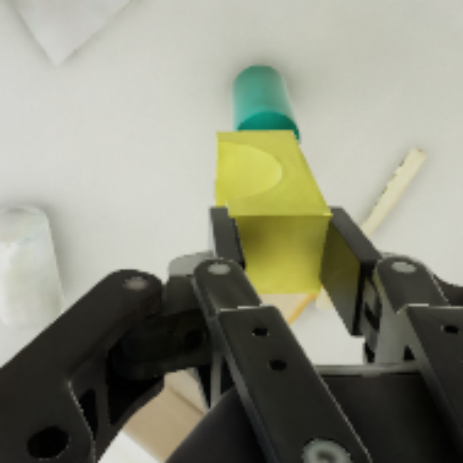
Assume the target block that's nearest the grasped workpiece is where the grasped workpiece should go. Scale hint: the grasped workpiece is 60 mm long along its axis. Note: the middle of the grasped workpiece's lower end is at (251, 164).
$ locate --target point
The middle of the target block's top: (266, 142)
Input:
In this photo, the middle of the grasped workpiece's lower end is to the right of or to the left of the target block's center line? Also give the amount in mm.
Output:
7.2 mm left
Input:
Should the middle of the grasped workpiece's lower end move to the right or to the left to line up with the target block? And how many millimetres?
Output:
7.2 mm right
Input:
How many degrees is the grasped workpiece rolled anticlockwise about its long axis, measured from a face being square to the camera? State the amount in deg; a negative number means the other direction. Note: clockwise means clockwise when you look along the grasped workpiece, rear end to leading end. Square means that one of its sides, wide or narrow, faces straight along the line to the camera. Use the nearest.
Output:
-17
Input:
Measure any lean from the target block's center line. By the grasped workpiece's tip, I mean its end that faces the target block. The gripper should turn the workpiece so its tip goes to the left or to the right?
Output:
So the tip goes to the right.
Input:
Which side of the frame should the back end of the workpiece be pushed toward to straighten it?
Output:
Left
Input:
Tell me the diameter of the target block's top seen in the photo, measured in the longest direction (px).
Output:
68
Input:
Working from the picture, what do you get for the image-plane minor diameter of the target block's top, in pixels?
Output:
60
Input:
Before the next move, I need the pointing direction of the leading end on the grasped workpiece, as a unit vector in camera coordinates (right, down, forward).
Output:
[-0.02, -0.51, 0.86]
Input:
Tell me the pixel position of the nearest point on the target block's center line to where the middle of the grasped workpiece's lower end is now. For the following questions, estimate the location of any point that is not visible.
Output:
(270, 164)
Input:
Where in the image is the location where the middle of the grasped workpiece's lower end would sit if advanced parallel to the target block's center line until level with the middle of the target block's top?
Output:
(249, 143)
